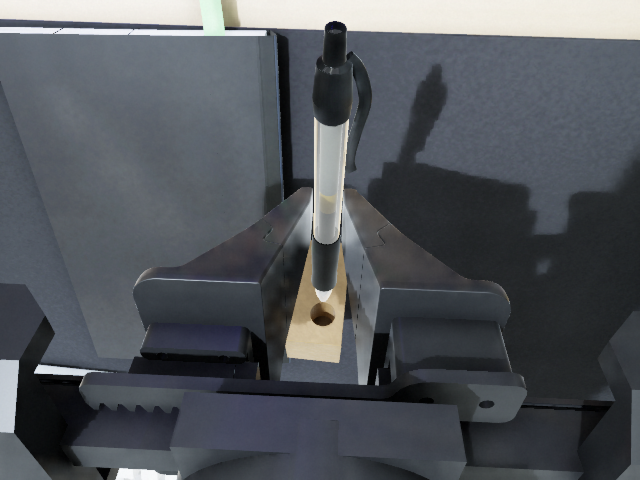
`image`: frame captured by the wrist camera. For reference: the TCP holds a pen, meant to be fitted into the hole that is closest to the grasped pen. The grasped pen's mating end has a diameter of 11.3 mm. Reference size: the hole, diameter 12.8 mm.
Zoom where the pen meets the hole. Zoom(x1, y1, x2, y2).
zoom(270, 250, 370, 350)
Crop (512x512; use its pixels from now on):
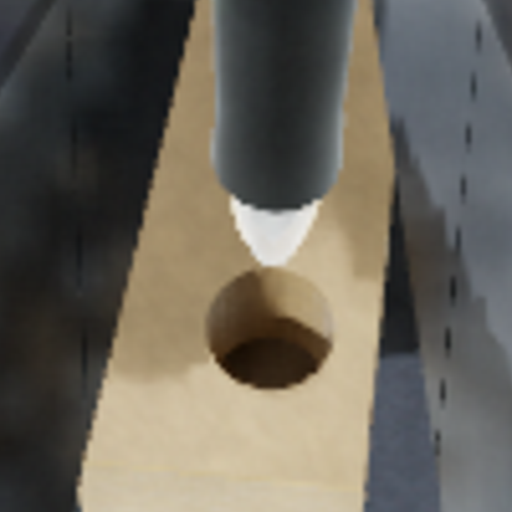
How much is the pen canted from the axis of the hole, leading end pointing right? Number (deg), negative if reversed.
-0.6
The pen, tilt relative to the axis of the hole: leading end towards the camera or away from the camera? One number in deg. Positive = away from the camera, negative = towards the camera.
-4.7
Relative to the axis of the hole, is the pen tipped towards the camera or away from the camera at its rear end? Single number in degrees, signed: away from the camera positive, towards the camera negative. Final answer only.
4.7
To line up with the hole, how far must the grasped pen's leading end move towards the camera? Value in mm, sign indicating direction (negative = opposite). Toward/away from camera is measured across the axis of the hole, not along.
0
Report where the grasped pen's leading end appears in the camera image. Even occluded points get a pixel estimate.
(272,248)
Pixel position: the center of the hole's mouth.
(270,328)
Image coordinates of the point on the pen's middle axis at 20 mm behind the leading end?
(277,143)
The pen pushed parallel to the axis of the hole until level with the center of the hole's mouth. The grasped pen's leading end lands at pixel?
(270,327)
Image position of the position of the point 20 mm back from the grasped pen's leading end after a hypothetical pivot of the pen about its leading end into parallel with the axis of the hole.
(274,160)
